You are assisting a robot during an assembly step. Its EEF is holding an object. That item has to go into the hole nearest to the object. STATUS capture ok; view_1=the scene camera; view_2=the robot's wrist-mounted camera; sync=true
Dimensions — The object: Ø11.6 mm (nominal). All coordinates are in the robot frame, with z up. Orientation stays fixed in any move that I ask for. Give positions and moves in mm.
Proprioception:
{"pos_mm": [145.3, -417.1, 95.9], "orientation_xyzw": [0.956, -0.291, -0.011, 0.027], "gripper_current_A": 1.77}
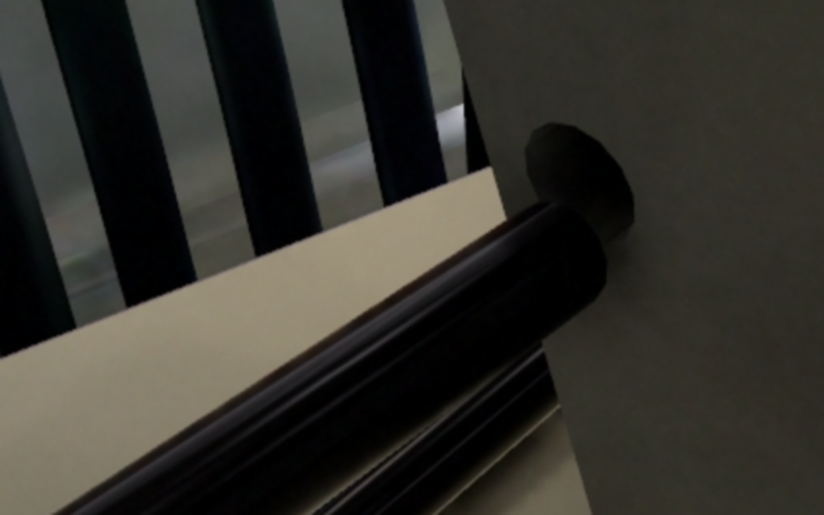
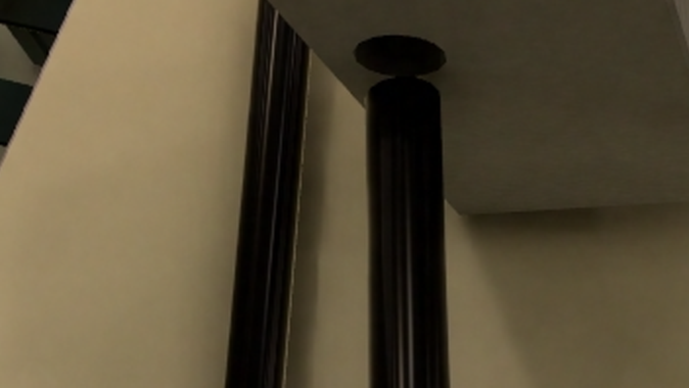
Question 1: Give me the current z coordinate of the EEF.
95.9
